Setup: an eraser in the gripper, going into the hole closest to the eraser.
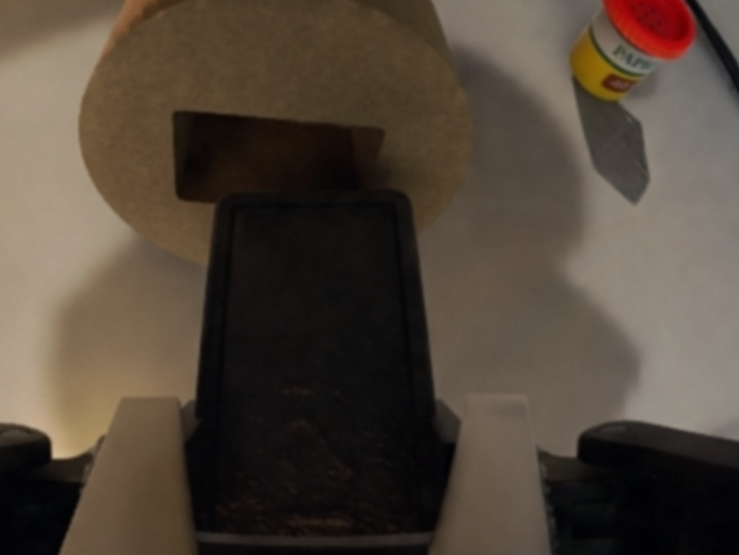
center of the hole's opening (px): (274, 167)
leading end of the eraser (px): (313, 219)
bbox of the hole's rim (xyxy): [171, 109, 386, 215]
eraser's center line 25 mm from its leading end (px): (314, 301)
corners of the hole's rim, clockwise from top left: (171, 109), (386, 128), (361, 215), (176, 200)
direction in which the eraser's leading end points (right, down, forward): [-0.01, -0.74, 0.67]
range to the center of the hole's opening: 16.1 cm
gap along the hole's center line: 10.7 mm
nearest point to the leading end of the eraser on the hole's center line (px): (272, 196)
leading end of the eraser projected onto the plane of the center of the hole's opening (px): (312, 190)

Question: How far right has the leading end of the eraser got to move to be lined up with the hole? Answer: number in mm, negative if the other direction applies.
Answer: -10.9

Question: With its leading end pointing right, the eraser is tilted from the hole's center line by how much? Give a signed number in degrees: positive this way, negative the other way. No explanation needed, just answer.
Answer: 0

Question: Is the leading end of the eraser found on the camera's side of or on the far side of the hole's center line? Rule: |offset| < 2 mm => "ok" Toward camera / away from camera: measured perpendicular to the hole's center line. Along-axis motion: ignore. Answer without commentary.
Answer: far side

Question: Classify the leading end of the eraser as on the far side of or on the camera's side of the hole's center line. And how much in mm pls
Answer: 9.6 mm to the far side

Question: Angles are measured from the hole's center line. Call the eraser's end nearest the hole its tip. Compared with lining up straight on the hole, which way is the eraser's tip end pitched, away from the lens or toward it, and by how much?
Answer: Toward the lens, 5°

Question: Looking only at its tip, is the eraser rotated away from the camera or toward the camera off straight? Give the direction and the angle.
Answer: Toward the camera, 5°

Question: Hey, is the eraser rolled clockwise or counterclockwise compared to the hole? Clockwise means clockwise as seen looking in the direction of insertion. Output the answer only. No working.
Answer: counterclockwise

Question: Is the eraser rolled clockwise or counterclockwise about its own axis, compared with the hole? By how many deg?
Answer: 8 deg counterclockwise
